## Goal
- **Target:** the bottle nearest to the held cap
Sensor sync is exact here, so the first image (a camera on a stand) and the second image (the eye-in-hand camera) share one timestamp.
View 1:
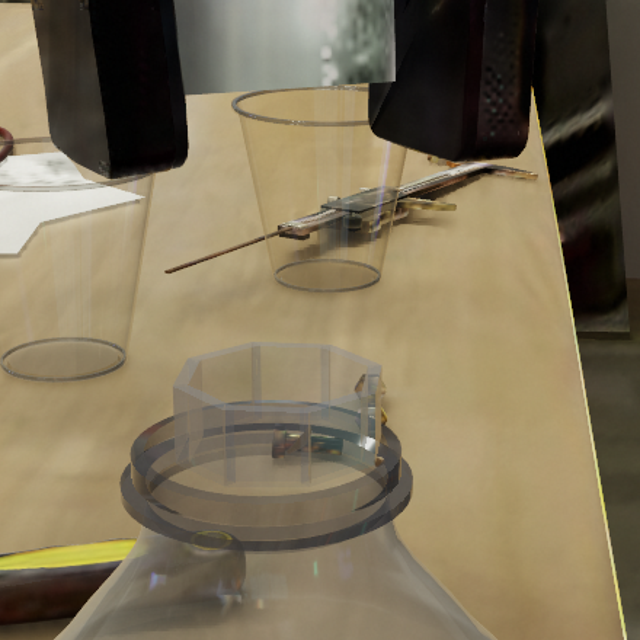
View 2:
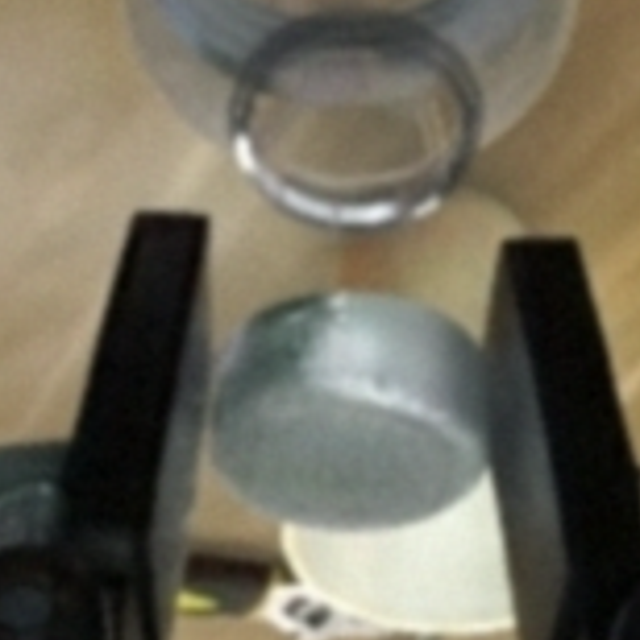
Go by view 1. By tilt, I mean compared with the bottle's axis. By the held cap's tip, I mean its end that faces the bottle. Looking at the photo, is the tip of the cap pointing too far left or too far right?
It's pointing too far right.
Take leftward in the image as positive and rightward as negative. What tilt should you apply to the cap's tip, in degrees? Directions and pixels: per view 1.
4°
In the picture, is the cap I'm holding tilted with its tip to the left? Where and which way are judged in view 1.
No
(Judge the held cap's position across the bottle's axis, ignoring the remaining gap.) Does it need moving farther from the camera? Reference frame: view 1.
No.
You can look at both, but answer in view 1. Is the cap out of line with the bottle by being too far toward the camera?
No
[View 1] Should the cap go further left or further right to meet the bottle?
right
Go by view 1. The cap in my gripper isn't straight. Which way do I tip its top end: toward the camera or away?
Toward the camera.
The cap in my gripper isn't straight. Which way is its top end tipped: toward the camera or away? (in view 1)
Away from the camera.
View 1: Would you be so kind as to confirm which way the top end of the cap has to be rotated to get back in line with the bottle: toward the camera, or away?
Toward
